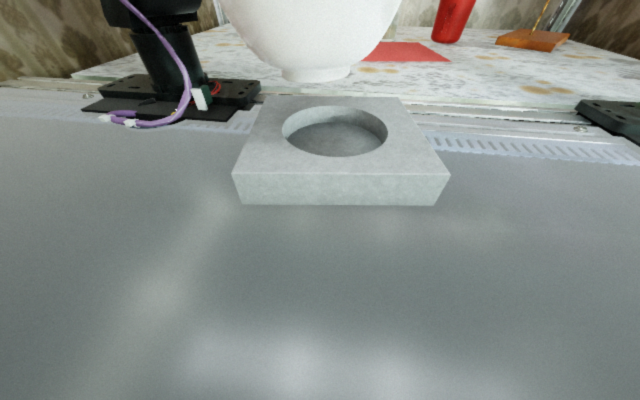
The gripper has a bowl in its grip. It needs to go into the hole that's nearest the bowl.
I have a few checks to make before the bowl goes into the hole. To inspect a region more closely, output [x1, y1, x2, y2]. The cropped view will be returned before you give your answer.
[160, 0, 400, 240]
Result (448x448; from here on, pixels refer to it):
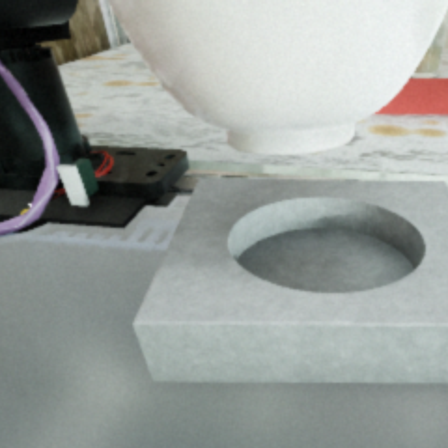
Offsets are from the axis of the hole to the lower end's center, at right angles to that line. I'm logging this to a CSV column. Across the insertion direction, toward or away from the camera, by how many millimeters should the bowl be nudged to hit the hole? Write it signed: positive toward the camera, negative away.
11.6
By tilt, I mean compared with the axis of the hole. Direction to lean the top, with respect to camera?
Toward the camera.
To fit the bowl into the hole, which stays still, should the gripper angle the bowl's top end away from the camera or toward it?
Angle the top end 3 degrees toward the camera.
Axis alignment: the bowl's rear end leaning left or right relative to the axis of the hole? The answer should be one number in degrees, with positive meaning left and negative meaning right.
+3
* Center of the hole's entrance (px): (326, 237)
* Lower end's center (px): (290, 138)
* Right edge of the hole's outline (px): (423, 239)
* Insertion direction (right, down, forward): [-0.01, 0.70, 0.72]
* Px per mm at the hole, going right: 2.3
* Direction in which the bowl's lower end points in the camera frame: [0.04, 0.74, 0.67]
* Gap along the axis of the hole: 35.5 mm
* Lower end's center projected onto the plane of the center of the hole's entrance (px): (290, 224)
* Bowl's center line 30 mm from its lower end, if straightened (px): (290, 41)
